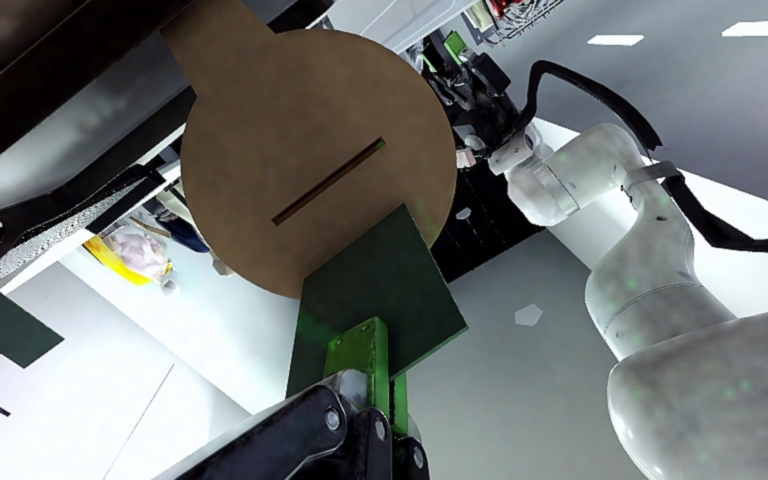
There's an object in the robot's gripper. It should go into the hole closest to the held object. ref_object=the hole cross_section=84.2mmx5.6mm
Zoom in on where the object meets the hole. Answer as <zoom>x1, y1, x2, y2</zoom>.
<zoom>220, 120, 500, 400</zoom>
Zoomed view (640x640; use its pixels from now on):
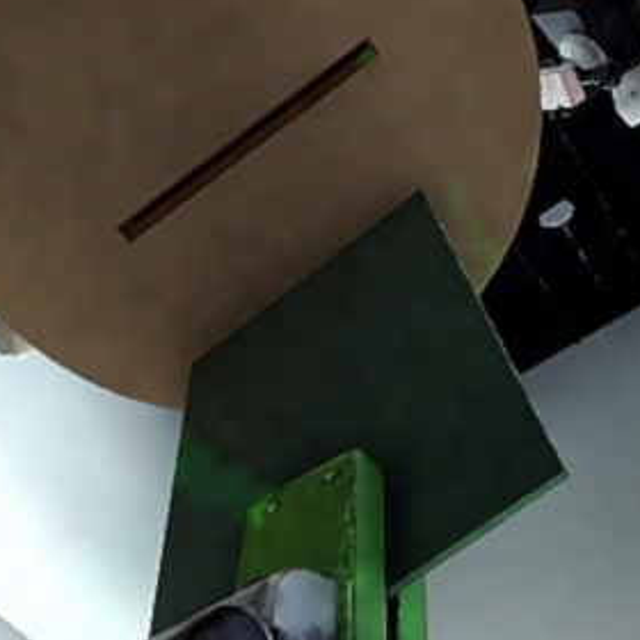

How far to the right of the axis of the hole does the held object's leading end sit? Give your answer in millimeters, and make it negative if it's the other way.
4.7

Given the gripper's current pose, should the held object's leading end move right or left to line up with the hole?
Left

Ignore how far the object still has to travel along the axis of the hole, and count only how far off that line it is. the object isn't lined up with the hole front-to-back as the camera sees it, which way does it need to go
forward, toward the camera

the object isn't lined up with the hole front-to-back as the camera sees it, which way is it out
back, away from the camera

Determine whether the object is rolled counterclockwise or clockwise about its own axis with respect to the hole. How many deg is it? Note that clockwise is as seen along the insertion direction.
3° counterclockwise

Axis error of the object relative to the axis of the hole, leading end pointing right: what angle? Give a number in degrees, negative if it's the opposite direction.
5

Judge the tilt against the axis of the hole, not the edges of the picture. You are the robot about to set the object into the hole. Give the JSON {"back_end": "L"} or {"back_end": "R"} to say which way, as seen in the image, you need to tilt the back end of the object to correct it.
{"back_end": "R"}

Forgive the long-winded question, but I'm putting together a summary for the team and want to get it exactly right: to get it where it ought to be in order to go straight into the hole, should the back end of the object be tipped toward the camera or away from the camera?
Toward

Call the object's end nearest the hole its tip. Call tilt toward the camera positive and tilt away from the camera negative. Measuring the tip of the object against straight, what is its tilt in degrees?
+3°

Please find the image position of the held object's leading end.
[304, 280]

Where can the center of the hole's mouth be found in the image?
[247, 141]

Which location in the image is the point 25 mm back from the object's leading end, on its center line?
[308, 323]

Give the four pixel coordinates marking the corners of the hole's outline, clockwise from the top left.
[115, 228], [368, 36], [380, 54], [130, 243]

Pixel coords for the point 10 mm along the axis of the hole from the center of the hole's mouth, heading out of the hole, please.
[249, 149]

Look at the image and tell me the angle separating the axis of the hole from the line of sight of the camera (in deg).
12

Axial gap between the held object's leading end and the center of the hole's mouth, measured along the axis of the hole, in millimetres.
Hard to tell from nearly end-on: probably 0 to 20 mm. A look from the side would settle it.

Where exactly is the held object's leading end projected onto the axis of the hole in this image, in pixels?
[249, 151]

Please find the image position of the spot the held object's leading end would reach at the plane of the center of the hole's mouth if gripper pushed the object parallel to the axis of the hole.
[299, 265]
